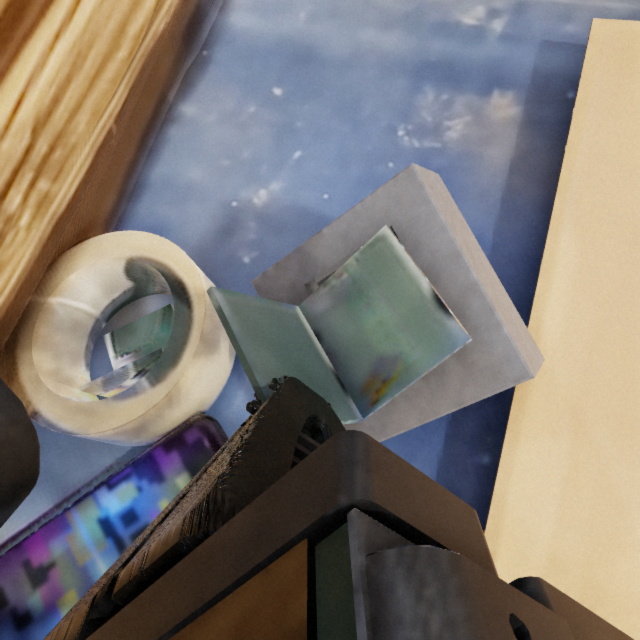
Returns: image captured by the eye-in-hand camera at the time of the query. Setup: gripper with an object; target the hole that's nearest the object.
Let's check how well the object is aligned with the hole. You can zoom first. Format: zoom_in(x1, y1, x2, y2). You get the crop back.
zoom_in(250, 150, 640, 540)
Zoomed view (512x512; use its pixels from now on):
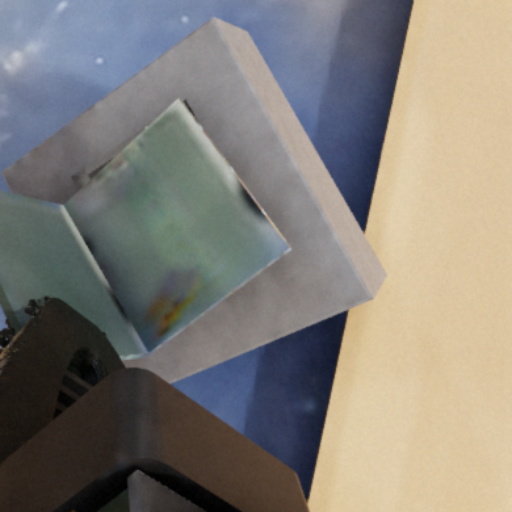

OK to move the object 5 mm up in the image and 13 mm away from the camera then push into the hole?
No. Tilt the object's rear end 14 degrees down in the image, pivoting on its leading end. Turn it 11 degrees clockwise, as seen from its rear end. Then make that move, and push it straight in.

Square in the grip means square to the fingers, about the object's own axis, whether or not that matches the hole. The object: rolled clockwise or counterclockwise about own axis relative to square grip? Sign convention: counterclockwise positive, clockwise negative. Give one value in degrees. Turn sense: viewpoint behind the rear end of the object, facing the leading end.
-2
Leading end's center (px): (164, 228)
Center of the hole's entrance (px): (161, 208)
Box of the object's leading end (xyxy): [62, 100, 292, 357]
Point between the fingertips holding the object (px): (67, 320)
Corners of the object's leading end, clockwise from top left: (62, 211), (182, 100), (292, 249), (146, 357)
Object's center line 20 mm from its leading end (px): (120, 217)
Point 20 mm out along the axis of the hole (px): (130, 216)
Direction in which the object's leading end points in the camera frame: [0.56, 0.12, 0.82]
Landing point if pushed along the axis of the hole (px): (207, 213)
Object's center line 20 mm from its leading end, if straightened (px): (126, 240)
